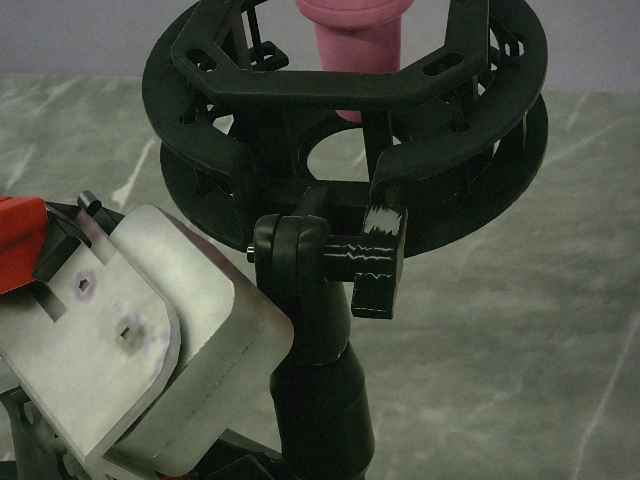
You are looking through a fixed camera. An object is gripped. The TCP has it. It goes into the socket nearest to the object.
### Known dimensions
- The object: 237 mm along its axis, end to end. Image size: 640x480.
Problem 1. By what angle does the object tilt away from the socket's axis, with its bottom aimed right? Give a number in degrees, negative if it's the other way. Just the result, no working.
-1
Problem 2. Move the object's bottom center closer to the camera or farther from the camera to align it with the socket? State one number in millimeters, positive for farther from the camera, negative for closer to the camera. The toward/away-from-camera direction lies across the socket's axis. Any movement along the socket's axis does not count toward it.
-6
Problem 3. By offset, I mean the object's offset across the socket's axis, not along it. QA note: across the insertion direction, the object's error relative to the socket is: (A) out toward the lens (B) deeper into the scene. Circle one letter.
B
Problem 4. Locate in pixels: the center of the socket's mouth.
(353, 146)
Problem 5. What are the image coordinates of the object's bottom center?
(364, 107)
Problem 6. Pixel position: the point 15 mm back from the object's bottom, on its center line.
(360, 61)
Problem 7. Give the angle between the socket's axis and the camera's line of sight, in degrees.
52
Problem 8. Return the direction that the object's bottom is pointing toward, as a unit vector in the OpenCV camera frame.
[0.08, 0.74, 0.66]
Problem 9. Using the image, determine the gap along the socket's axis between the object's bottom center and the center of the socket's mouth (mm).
9
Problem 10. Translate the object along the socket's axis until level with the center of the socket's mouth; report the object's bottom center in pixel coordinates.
(366, 131)
